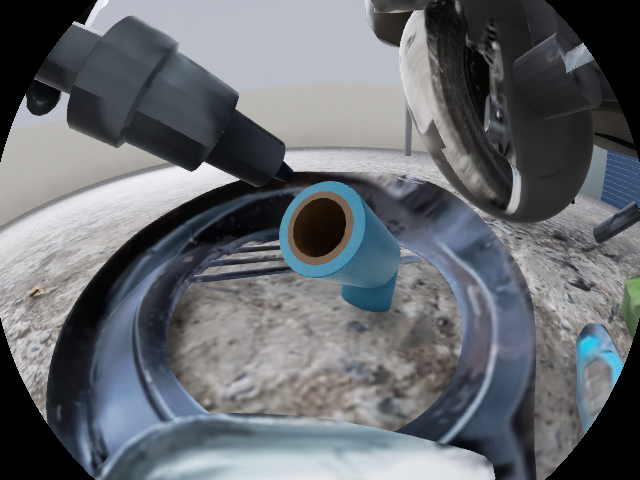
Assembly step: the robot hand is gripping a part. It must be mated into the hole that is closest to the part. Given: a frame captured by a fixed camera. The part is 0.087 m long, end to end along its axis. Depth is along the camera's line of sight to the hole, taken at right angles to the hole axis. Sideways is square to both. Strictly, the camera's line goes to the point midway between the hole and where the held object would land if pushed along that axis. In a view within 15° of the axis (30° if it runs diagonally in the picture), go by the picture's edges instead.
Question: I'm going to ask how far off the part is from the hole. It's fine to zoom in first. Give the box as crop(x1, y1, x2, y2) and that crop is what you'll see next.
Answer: crop(90, 0, 420, 330)
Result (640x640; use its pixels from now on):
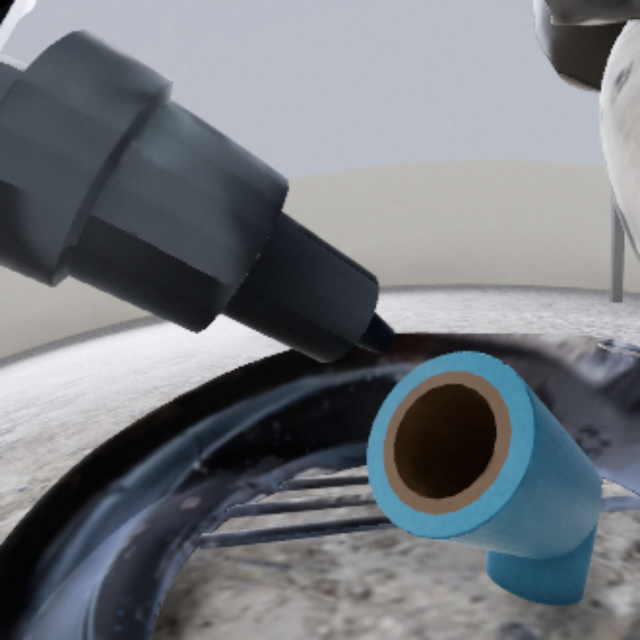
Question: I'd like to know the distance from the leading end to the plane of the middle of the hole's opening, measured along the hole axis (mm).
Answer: 28
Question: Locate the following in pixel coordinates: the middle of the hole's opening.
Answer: (441,439)
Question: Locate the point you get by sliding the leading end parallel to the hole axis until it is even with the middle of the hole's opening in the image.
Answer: (479,413)
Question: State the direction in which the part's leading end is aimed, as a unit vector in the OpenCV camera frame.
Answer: [0.56, 0.23, 0.79]
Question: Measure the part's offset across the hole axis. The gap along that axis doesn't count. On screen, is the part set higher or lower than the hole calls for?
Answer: higher
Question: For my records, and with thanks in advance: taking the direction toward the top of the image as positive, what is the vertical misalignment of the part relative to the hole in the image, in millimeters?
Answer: +8 mm
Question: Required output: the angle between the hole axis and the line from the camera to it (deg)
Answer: 36
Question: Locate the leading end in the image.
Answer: (384,340)
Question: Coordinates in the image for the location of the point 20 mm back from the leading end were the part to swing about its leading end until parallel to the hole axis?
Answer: (270,258)
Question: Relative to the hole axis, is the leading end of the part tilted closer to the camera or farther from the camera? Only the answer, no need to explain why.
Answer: closer
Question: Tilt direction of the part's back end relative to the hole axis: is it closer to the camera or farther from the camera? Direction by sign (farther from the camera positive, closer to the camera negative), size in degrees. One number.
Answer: 3
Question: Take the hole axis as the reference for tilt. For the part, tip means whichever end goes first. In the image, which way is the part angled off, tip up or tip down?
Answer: Tip up
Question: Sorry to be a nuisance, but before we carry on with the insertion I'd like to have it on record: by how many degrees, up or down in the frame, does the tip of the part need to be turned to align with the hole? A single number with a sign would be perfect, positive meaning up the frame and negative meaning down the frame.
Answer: -3°
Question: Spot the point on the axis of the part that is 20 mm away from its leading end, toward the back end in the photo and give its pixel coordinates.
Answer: (262,264)
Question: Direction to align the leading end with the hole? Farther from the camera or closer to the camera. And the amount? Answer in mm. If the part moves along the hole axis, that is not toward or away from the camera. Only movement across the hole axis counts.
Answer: 4 mm farther
